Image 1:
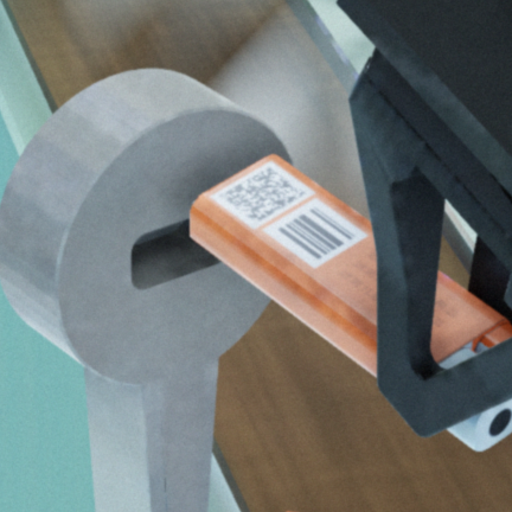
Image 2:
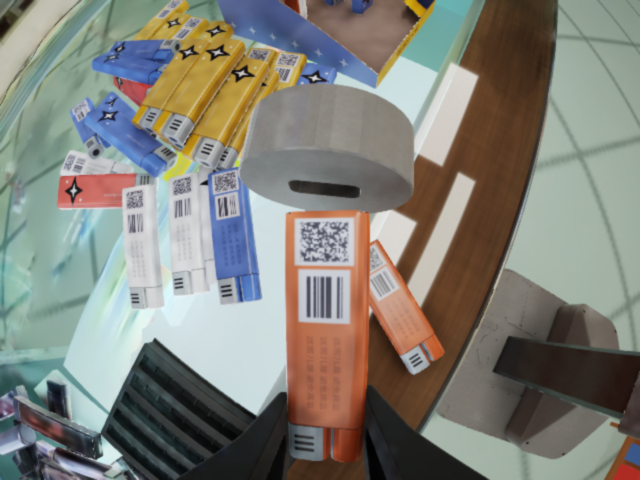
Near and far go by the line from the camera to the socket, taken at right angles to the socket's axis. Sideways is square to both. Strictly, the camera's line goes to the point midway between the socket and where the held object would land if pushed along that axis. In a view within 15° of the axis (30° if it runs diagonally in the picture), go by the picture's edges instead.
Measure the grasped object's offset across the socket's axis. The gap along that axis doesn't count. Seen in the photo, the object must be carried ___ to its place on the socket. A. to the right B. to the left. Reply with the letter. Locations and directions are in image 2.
B
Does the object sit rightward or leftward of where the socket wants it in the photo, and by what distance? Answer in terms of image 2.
Rightward, 1.9 mm
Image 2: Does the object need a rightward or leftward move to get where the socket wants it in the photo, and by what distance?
Leftward, 1.9 mm
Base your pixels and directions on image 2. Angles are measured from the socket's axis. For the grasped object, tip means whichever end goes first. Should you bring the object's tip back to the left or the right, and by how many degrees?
The right, 7°
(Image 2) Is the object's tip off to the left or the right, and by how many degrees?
The left, 7°
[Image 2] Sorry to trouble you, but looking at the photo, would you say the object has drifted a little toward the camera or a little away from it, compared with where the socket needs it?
toward
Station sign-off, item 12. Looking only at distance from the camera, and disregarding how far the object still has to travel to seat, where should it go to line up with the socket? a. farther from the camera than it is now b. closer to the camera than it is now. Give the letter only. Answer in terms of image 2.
a
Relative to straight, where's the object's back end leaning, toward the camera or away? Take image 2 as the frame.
It's leaning away from the camera.
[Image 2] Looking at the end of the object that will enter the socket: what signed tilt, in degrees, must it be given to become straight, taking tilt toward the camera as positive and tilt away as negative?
-9°
